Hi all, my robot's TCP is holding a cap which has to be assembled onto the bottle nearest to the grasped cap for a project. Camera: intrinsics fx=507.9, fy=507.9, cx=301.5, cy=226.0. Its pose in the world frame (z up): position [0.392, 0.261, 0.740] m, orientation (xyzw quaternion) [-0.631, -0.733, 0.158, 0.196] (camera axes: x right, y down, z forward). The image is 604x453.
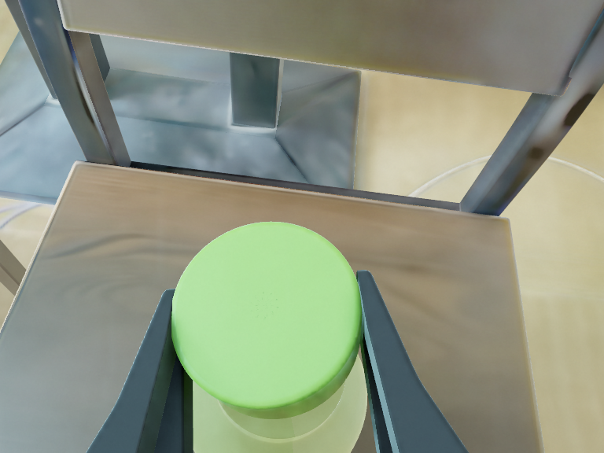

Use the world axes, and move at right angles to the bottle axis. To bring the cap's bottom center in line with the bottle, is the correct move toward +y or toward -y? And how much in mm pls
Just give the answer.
+y, 2.9 mm

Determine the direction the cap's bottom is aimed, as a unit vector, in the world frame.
[-0.05, 0.16, -0.99]
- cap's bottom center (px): (275, 330)
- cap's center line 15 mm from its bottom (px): (268, 314)
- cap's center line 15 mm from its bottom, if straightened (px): (278, 312)

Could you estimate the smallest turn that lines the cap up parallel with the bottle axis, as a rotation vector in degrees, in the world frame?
[-10, -3, 0]

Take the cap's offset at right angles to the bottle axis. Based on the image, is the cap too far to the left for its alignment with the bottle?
Yes

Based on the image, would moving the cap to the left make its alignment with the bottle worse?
Yes
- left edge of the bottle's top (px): (211, 364)
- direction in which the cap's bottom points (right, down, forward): [0.08, 0.45, 0.89]
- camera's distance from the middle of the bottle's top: 16.1 cm

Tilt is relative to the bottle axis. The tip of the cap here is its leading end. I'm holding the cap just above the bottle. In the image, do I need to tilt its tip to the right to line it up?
No

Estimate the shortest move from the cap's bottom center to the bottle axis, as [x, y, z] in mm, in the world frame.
[6.2, 2.9, 0.0]
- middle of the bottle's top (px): (280, 365)

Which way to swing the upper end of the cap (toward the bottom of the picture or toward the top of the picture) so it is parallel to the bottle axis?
up

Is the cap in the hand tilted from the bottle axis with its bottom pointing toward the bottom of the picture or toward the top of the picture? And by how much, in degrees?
up, 2°
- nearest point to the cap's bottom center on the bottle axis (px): (282, 353)
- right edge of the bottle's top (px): (347, 367)

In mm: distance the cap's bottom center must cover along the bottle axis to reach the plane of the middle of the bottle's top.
Can't tell exactly from nearly end-on: about 2 to 19 mm. A look from the side would settle it.

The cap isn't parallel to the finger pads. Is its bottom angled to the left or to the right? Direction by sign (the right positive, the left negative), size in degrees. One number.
+2

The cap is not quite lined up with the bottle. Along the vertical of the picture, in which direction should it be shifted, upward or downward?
Downward
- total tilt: 10°
